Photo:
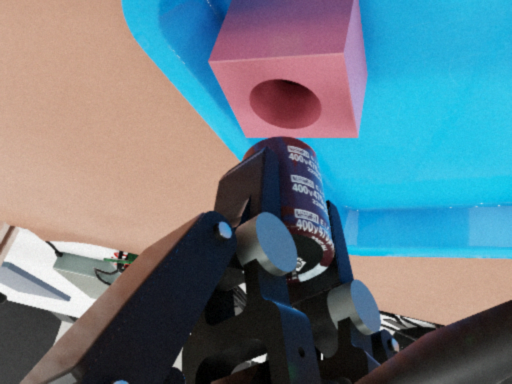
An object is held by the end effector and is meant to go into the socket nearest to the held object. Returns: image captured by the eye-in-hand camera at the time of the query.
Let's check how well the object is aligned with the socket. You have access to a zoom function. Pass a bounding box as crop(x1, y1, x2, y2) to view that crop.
crop(190, 30, 420, 260)
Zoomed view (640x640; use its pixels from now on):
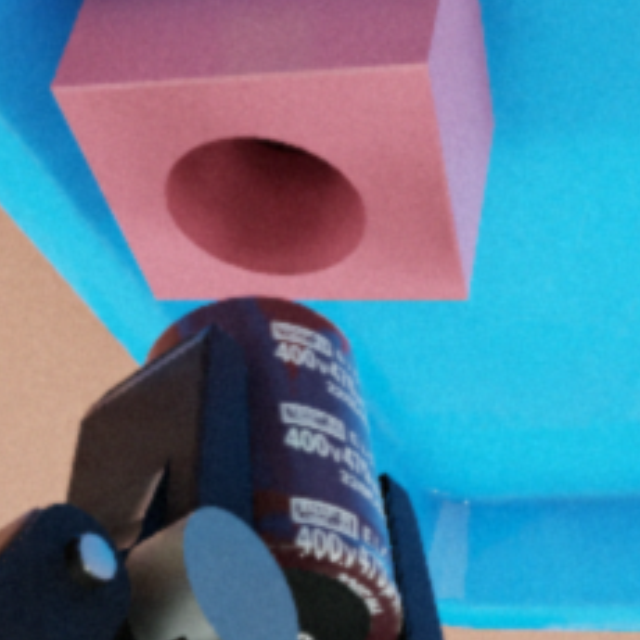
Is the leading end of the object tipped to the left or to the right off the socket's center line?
Left
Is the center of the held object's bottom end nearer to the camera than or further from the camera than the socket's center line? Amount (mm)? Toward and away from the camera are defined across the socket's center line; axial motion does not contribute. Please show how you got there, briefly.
Leading end at [248, 377], socket at [264, 210]
Gap along the axis ≈ 31.6 mm
Pushed straight in, it lands at [289, 212]
Its miss has a component of 4.1 px nearer to the camera
Scale that way ≈ 4.09 px/mm
Offset = 4.1 / 4.09 = 1.0 mm
=> Nearer, 1.0 mm
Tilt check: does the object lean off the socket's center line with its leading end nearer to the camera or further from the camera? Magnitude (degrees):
Further, 18°
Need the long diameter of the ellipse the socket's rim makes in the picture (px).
205 px
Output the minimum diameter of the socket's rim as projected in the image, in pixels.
132 px
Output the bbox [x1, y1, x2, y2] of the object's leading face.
[141, 292, 357, 454]
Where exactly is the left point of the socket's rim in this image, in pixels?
[164, 186]
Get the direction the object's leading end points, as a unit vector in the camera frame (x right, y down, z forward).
[-0.02, -0.70, 0.71]
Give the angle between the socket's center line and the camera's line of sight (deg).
51°
